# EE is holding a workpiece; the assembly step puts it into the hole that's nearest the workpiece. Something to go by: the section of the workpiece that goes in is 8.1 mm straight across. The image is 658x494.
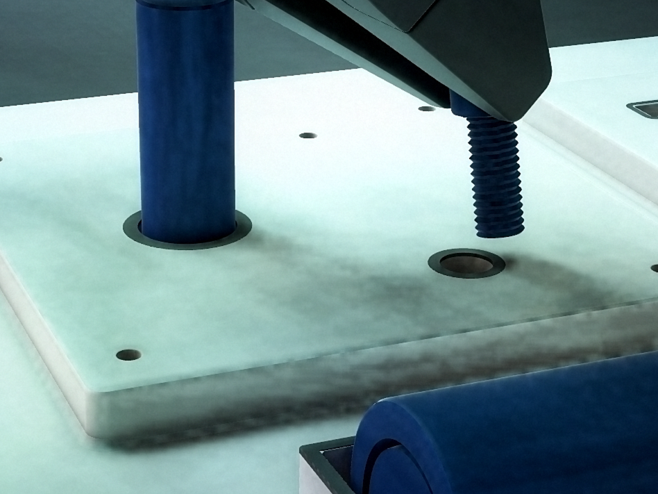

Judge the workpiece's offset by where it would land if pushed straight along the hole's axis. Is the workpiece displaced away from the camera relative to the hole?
Yes
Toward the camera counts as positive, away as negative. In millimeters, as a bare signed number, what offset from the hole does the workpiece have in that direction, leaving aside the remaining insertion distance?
-3.6
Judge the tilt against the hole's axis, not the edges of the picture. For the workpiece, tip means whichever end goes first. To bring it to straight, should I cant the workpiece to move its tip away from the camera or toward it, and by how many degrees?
Tip away from the camera, 8°
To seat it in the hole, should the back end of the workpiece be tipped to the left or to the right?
right
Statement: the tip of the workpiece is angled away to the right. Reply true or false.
true
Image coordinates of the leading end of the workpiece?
x=500, y=232
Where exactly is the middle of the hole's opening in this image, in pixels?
x=466, y=263
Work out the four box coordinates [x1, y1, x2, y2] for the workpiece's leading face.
[475, 226, 524, 238]
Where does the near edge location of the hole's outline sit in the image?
x=465, y=273
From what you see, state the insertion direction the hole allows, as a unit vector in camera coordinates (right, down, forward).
[-0.01, 0.92, 0.39]
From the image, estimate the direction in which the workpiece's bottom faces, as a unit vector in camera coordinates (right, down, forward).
[0.10, 0.97, 0.24]
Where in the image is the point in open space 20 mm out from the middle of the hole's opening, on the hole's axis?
x=472, y=147
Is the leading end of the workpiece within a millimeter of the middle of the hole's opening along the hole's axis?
No
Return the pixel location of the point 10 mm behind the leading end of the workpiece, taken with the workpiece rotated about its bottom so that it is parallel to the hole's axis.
x=503, y=175
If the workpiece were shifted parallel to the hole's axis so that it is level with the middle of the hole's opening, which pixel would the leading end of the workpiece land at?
x=498, y=256
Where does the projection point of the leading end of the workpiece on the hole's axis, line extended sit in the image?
x=467, y=238
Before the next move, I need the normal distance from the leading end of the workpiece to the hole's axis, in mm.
6.3
